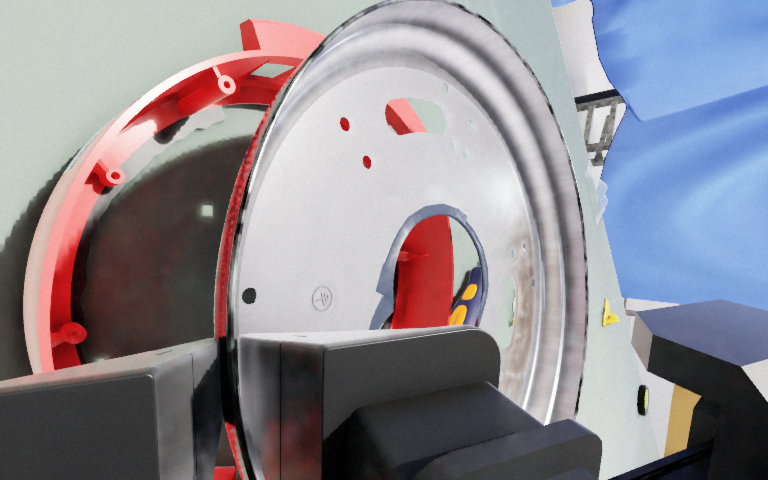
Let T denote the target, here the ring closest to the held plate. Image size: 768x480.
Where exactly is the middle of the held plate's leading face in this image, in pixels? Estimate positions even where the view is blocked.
(420, 283)

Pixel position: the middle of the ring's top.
(337, 274)

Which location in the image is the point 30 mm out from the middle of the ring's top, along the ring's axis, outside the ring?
(381, 279)

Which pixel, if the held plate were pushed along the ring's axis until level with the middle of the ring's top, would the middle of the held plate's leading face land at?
(361, 277)

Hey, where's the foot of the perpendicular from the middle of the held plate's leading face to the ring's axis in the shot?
(396, 280)

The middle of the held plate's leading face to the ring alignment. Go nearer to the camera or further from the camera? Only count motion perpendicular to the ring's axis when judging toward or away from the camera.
Nearer

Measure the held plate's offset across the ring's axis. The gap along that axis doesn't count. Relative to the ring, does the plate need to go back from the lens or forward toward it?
Forward toward the lens, 18 mm.

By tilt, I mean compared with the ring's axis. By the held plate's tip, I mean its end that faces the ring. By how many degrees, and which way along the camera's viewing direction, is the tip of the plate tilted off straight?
3° away from the camera

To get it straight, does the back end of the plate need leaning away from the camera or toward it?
Away from the camera

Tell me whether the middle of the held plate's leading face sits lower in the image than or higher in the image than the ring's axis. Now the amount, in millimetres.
0 mm

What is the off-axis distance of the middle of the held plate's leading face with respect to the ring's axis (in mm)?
18 mm
